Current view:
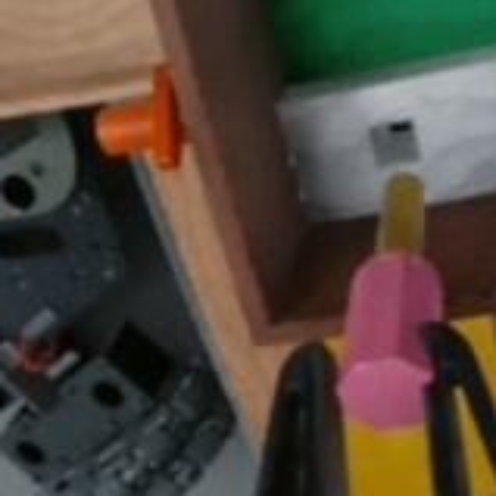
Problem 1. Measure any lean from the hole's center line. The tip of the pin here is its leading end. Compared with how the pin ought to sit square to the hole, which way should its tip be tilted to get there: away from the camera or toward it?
Away from the camera

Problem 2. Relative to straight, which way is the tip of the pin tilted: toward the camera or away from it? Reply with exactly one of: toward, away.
toward

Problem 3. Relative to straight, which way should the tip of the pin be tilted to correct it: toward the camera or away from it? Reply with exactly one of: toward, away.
away

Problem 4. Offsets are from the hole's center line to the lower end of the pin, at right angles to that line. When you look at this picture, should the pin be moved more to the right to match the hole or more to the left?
left

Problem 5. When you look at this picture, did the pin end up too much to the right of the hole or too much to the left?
right

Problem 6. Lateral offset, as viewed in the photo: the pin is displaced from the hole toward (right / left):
Right

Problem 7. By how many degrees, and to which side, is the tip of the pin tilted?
3° to the left

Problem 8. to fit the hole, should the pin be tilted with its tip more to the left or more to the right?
right

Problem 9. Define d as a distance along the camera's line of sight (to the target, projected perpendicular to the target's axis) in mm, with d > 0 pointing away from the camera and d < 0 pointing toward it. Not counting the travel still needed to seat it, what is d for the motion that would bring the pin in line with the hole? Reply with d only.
2.5

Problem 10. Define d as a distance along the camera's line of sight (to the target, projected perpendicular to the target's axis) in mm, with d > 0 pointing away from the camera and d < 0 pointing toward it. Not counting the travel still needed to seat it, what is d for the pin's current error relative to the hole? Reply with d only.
-2.5

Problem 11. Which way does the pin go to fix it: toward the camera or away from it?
Away from the camera, 2.5 mm.
